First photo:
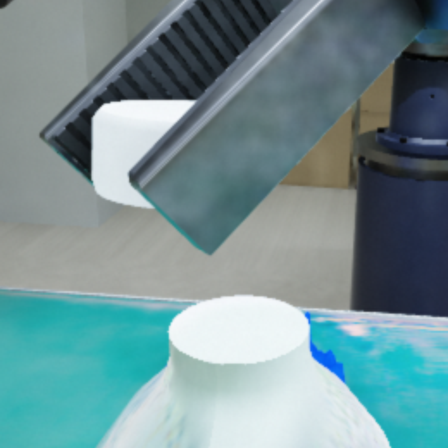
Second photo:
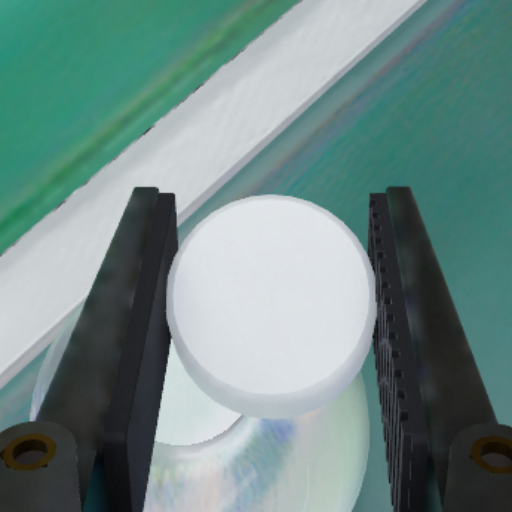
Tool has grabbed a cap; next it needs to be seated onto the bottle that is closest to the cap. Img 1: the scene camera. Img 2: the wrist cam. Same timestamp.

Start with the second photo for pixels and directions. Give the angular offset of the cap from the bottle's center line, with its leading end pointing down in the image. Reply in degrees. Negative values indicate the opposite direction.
-2.7
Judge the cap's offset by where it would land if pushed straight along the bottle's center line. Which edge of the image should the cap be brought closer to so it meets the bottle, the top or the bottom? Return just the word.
bottom
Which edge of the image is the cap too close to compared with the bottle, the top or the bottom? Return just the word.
top
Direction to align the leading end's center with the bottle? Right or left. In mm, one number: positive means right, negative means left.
-18.8
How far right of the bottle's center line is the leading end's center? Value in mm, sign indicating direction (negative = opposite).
18.8
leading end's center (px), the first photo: (180, 187)
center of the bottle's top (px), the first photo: (240, 326)
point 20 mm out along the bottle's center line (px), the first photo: (240, 241)
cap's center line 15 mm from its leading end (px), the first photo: (180, 119)
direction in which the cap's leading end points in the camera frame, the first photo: [-0.08, 0.96, 0.27]
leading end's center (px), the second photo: (272, 315)
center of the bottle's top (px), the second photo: (183, 367)
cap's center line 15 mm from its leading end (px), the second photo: (271, 296)
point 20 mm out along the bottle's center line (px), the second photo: (171, 343)
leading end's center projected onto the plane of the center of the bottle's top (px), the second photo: (277, 350)
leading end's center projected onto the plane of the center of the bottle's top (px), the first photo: (183, 299)
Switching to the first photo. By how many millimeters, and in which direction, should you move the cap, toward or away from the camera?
14.5 mm toward the camera
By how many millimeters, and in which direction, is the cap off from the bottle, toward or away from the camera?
14.5 mm away from the camera
